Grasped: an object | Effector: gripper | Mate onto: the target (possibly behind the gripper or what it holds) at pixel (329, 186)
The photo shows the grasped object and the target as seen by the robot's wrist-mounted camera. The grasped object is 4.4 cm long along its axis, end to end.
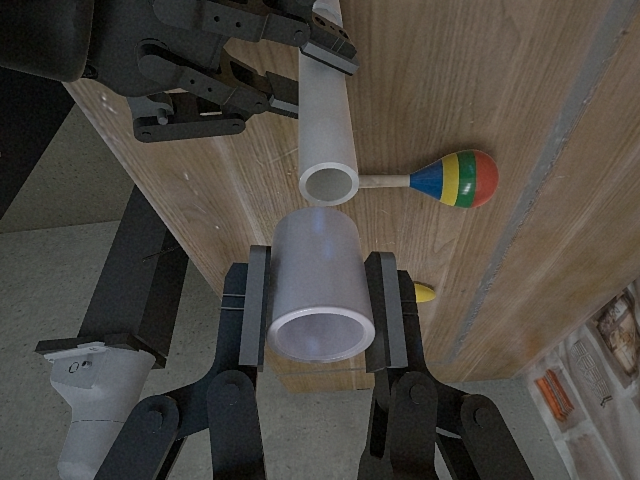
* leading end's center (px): x=315, y=238
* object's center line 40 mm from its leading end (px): x=320, y=328
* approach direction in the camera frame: [-0.04, -0.80, 0.60]
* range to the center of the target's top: 16.0 cm
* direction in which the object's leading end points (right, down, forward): [-0.05, -0.71, 0.70]
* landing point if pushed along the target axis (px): x=313, y=187
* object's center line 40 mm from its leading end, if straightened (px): x=319, y=336

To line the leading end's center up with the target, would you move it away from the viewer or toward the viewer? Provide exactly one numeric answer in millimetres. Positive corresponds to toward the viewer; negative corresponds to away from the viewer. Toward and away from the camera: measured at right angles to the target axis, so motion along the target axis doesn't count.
0.4

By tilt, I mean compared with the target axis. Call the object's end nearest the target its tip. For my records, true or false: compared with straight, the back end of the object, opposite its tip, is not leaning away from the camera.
True

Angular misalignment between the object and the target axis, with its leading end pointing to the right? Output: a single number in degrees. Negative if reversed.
-1

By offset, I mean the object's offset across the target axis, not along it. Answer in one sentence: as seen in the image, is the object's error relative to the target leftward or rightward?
Its error is leftward.

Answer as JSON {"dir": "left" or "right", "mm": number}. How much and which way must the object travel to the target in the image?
{"dir": "right", "mm": 6.9}
